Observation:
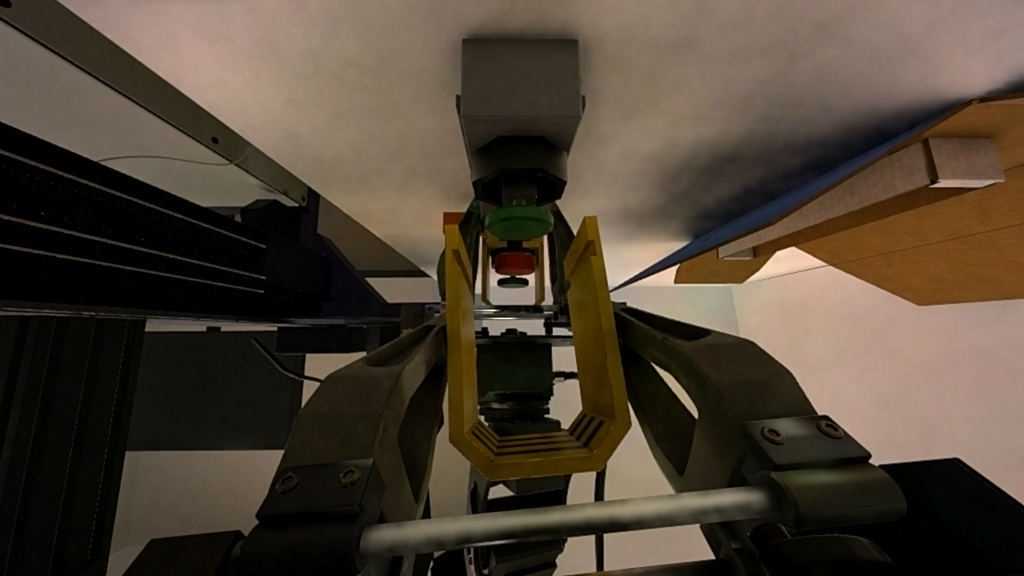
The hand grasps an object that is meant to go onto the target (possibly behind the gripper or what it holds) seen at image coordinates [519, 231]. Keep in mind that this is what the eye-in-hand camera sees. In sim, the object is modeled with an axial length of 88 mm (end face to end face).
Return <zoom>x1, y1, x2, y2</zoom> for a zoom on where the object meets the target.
<zoom>300, 156, 720, 576</zoom>
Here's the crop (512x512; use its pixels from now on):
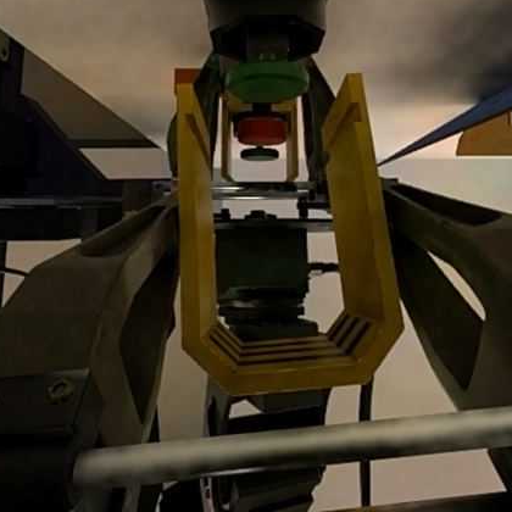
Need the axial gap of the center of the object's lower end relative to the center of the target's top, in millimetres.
8 mm
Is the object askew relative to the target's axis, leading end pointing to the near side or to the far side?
Far side
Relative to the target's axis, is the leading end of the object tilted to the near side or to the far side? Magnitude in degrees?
Far side, 8 degrees
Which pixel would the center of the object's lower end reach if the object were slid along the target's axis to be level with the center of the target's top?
(266, 88)
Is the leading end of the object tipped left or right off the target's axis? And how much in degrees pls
Left, 4 degrees
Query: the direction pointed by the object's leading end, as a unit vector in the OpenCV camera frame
[-0.08, -0.96, 0.28]
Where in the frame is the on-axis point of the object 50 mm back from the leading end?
(279, 245)
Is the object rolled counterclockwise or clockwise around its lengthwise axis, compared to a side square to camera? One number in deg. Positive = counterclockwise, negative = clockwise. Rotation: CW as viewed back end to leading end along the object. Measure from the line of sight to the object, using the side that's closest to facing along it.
-4
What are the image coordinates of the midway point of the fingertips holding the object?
(275, 205)
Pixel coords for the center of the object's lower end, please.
(267, 110)
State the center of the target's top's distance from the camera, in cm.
15.5 cm
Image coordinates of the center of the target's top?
(267, 91)
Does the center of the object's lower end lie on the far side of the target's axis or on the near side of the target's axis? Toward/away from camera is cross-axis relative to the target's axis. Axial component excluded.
Near side
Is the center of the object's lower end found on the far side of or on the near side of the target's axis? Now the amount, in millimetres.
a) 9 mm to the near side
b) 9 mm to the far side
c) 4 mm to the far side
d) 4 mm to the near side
d
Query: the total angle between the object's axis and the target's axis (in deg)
9 degrees
